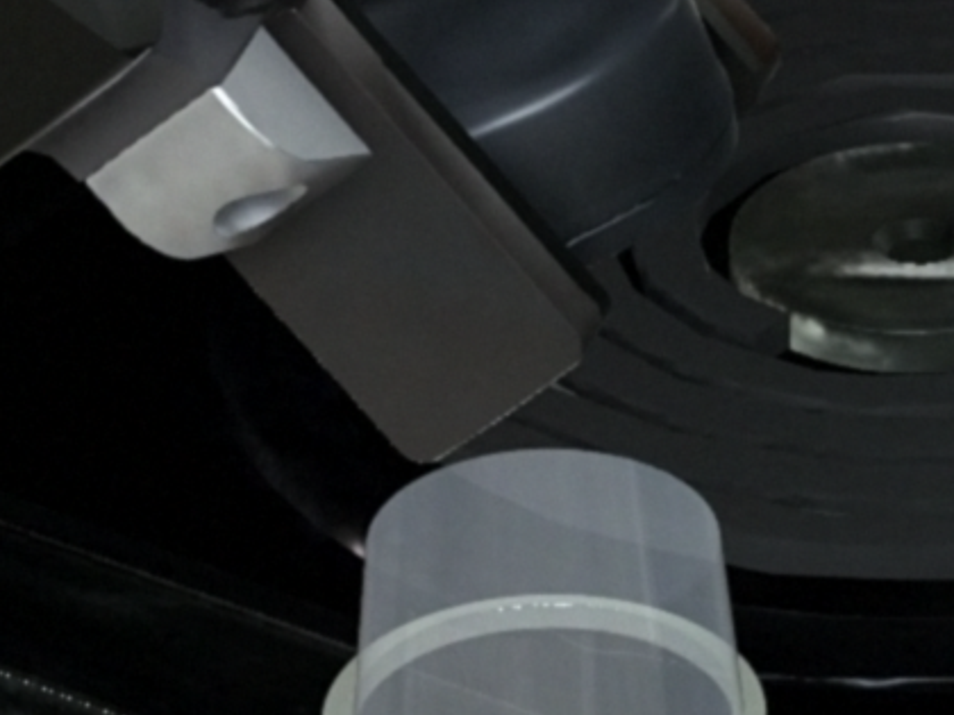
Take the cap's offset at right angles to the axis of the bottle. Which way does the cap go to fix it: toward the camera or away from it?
Away from the camera, 2.6 mm.

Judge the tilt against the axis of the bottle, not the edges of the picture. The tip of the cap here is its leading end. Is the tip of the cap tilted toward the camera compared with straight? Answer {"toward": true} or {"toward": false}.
{"toward": true}

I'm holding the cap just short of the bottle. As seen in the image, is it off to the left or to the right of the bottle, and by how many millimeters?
To the left, 1.3 mm

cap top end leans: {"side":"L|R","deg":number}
{"side":"L","deg":16}

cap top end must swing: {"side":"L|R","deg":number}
{"side":"R","deg":16}

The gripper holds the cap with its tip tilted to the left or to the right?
The tip is tilted to the right.
